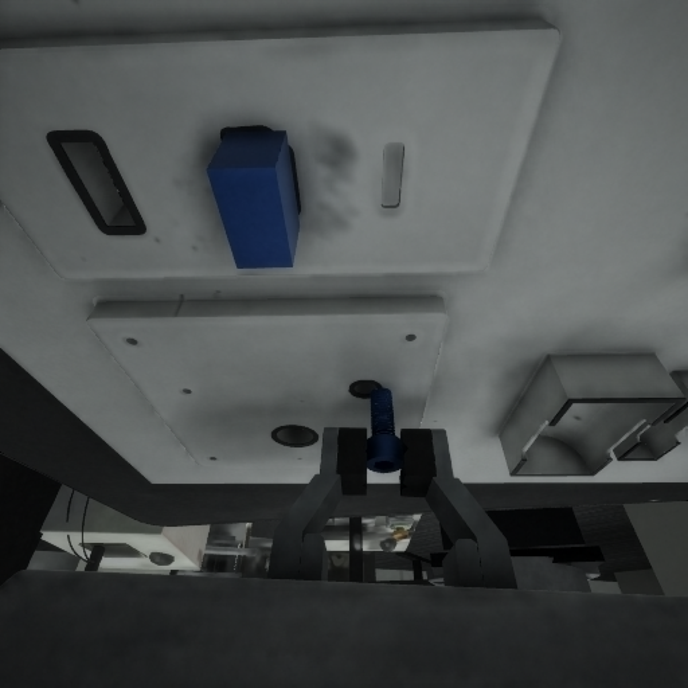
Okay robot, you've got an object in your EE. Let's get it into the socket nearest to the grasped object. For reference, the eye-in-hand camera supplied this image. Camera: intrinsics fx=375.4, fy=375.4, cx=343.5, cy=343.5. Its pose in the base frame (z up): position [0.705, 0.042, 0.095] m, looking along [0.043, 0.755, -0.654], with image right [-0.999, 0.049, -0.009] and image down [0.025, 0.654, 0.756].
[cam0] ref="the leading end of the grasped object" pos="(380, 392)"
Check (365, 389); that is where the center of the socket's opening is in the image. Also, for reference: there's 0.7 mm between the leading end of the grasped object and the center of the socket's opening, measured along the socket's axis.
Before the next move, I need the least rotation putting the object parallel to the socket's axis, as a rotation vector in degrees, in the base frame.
[-1, -1, 0]
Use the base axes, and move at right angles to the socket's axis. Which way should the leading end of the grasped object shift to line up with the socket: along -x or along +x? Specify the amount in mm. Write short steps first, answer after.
Move right ≈ -5.6 mm, along [-1.00, -0.04, 0.00]
Move farther from the camera ≈ -1.6 mm, along [-0.04, 1.00, 0.00]
x: -5.6 × -1.0 + -1.6 × -0.04 = 5.7 mm
Final answer: 5.7 mm +x
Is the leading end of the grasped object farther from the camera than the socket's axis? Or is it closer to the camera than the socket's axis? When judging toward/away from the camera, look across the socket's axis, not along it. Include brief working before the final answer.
Leading end at (380, 392), socket at (365, 389)
Gap along the axis ≈ 0.7 mm
Pushed straight in, it lands at (380, 391)
Its miss has a component of 2.4 px farther from the camera
Scale that way ≈ 1.48 px/mm
Offset = 2.4 / 1.48 = 1.6 mm
Final answer: farther
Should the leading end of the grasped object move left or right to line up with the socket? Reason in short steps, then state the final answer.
Leading end at (380, 392), socket at (365, 389)
Gap along the axis ≈ 0.7 mm
Pushed straight in, it lands at (380, 391)
Its miss has a component of 14.9 px right
Scale that way ≈ 2.64 px/mm
Offset = 14.9 / 2.64 = 5.6 mm
Final answer: left
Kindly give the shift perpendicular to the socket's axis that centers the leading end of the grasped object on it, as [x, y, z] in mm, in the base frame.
[5.7, -1.4, 0.0]
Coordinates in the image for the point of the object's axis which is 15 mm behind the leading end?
(382, 428)
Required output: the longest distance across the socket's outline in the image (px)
23
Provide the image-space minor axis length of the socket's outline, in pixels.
13
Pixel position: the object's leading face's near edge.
(380, 386)
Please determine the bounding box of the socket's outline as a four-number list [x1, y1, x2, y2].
[354, 382, 377, 395]
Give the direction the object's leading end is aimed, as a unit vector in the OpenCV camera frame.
[0.02, -0.74, 0.67]
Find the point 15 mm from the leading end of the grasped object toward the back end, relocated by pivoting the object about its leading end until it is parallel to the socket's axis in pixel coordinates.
(383, 428)
